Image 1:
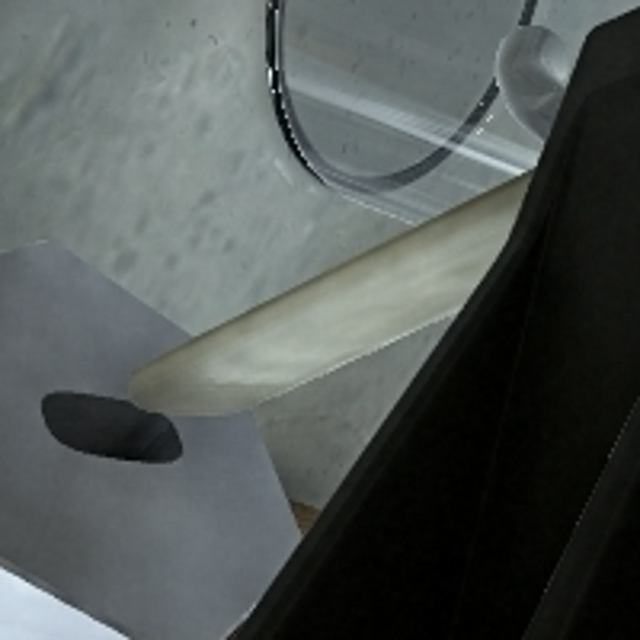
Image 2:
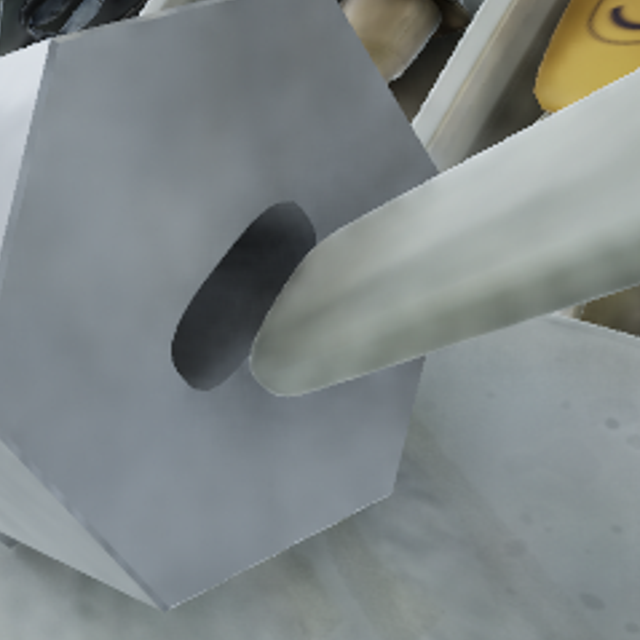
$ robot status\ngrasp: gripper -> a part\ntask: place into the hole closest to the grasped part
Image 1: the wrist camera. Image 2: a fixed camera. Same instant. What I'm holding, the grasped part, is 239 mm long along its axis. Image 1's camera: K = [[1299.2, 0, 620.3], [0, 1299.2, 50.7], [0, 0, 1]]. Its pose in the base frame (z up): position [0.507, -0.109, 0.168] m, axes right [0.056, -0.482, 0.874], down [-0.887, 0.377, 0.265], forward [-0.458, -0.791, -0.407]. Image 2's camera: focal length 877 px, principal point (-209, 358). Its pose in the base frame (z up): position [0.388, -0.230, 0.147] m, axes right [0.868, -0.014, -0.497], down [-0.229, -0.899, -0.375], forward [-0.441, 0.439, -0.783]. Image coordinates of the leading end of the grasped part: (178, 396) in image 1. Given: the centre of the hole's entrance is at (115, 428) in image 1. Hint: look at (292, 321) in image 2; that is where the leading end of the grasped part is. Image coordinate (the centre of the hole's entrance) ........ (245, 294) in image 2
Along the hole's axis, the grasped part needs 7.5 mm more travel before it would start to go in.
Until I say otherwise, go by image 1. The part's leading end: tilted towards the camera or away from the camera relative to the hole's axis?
away
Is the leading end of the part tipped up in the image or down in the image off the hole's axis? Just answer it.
up
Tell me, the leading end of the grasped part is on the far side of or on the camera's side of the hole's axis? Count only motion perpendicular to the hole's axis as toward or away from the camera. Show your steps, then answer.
Image 1: leading end at (178, 396), hole at (115, 428)
Image 2: leading end at (292, 321), hole at (245, 294)
Let g be the gap along the axis, d the offset away from image 1's camera, and s the offset downward in image 1
s ≈ 2.4 mm
In image 1 it looks 7.5 mm out along the axis: 0.84 g + 0.55 d = 7.5
In image 2 it looks 2.2 mm across the axis (down is positive): 1.0 d - 0.07 s = 2.2
Solving: g = 7.4 mm, d = 2.4 mm
Final answer: far side
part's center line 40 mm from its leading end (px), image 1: (407, 284)
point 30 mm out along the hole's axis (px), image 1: (287, 269)
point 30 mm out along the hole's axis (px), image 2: (633, 310)
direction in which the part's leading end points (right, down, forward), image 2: [-0.18, 0.27, 0.95]
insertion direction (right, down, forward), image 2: [-0.35, -0.10, 0.93]
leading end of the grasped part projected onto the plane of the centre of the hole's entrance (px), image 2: (223, 316)
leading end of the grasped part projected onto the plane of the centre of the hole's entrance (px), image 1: (137, 434)
